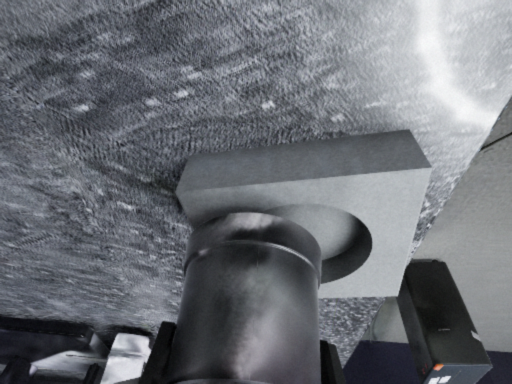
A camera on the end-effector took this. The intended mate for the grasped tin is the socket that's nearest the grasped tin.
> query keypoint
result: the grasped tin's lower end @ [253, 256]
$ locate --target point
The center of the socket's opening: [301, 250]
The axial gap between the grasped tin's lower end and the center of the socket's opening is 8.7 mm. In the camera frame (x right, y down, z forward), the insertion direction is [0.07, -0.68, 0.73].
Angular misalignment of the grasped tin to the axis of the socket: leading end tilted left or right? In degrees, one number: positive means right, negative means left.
0
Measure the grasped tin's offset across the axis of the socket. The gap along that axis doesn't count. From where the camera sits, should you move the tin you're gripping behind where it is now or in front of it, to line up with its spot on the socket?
Behind
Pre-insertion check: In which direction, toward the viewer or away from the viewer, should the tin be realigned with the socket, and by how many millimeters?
Away from the viewer, 4.5 mm
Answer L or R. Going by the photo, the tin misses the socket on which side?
L
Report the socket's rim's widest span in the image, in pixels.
138 px
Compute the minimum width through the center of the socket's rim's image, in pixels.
82 px
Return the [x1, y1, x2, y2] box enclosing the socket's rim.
[234, 203, 372, 285]
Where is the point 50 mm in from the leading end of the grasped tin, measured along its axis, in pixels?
[244, 352]
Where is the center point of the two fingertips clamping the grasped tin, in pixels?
[246, 335]
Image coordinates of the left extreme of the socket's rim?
[234, 248]
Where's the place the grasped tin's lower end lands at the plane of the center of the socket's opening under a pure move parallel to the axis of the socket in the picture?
[254, 244]
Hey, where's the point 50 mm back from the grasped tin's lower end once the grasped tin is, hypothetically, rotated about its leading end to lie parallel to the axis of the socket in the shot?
[244, 352]
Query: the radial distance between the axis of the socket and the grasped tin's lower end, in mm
28.0 mm
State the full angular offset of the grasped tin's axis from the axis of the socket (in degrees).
0 deg
